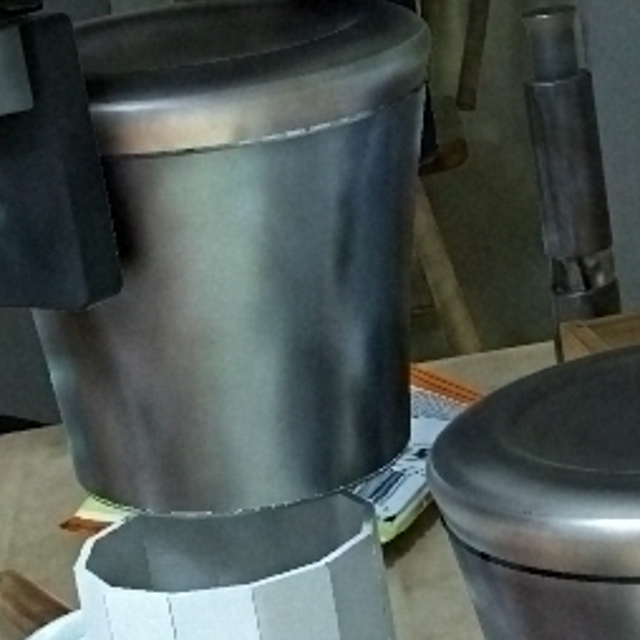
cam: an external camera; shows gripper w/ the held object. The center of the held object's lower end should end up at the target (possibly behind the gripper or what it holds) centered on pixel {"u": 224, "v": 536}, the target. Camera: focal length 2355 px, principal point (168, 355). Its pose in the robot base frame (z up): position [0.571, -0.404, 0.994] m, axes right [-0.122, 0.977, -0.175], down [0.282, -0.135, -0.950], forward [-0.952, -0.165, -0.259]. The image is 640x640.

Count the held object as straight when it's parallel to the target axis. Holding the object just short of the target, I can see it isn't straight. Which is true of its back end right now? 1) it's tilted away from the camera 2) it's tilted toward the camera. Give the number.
2

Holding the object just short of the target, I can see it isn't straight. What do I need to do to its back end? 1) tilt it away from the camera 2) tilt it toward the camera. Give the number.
1

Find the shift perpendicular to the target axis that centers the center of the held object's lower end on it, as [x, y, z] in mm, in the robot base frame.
[12.7, -2.7, 0.0]

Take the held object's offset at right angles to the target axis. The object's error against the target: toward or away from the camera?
Away

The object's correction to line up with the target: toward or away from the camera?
Toward

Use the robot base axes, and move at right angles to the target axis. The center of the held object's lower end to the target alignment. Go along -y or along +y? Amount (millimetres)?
-y, 2.7 mm

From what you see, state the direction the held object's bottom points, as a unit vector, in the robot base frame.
[-0.04, -0.05, -1.00]

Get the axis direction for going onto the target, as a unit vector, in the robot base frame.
[0.00, 0.00, -1.00]

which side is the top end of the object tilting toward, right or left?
right

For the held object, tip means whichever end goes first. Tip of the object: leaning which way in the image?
Left

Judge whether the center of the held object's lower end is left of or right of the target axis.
Right

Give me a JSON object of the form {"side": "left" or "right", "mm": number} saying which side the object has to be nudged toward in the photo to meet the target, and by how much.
{"side": "left", "mm": 4.6}
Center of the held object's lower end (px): (243, 453)
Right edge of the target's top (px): (376, 509)
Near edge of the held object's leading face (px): (255, 515)
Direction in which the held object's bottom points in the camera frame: [0.13, 0.95, 0.30]

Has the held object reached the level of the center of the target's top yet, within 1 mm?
No
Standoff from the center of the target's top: 7.6 mm
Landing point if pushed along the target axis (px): (252, 503)
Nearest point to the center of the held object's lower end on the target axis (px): (215, 485)
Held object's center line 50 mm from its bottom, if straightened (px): (182, 114)
